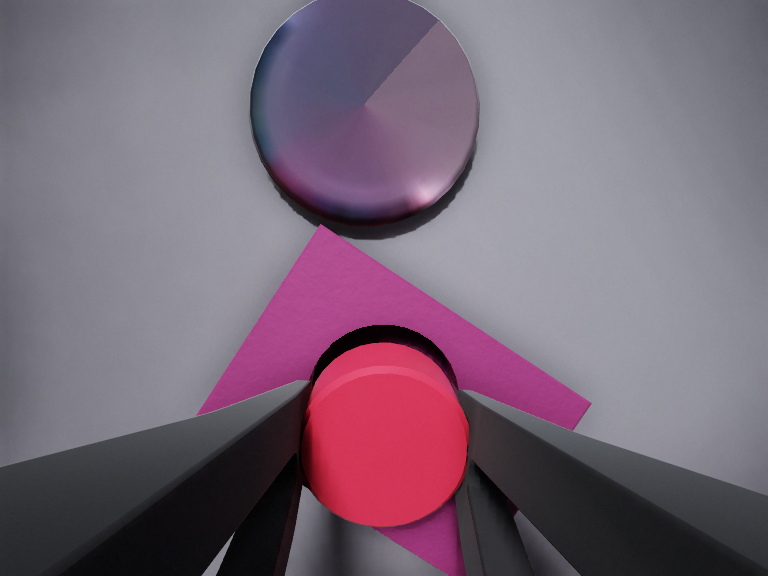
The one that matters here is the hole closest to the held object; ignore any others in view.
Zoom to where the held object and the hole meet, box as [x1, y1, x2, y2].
[240, 230, 570, 560]
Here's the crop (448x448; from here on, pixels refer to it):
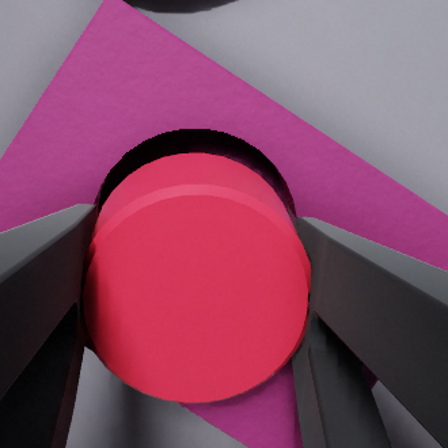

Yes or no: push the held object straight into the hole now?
No. Tilt the held object's rear end 6° towards the camera, pivoting on its leading end. Shift the held object 0.0017 m towards the camera. Then push it straight in.

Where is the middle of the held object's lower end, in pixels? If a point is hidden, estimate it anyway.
(193, 250)

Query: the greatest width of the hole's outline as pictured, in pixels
208 px

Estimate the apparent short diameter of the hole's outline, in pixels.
202 px

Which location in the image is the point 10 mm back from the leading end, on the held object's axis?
(195, 285)

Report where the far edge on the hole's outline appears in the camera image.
(201, 332)

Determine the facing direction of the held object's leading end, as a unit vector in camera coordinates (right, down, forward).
[-0.03, -0.16, 0.99]

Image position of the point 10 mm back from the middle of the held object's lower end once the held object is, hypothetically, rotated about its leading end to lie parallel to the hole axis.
(195, 277)

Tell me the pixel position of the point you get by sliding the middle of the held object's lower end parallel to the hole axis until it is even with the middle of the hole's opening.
(193, 242)
